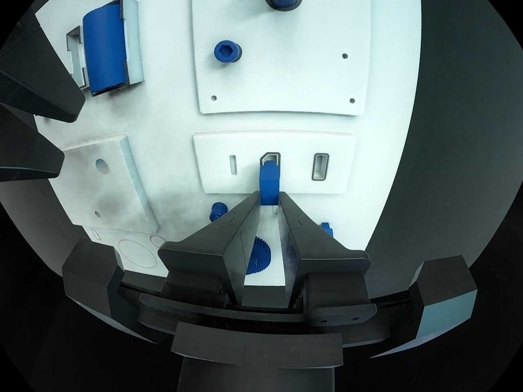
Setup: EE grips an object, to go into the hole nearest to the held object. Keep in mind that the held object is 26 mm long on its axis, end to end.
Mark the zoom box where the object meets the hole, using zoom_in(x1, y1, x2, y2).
zoom_in(210, 130, 310, 230)
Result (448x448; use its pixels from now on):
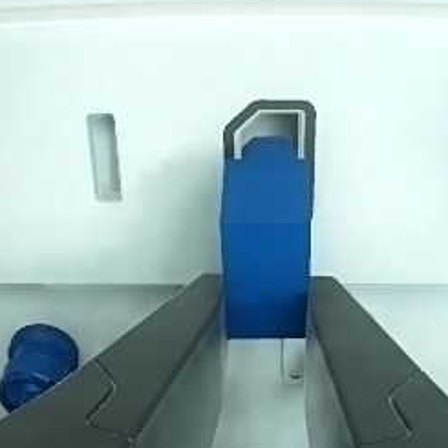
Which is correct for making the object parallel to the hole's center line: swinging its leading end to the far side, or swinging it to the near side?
Far side
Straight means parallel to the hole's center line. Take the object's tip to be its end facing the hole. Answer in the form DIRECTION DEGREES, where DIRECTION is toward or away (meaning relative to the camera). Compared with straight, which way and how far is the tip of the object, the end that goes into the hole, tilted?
toward 4
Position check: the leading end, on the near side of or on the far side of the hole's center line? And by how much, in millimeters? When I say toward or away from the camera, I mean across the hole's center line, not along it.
Far side, 1.8 mm
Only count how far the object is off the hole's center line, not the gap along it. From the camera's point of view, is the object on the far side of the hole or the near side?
The far side
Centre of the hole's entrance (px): (269, 165)
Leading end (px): (267, 180)
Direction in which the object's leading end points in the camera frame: [0.03, -0.65, 0.76]
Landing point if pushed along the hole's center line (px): (267, 175)
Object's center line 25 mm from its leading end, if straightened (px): (266, 267)
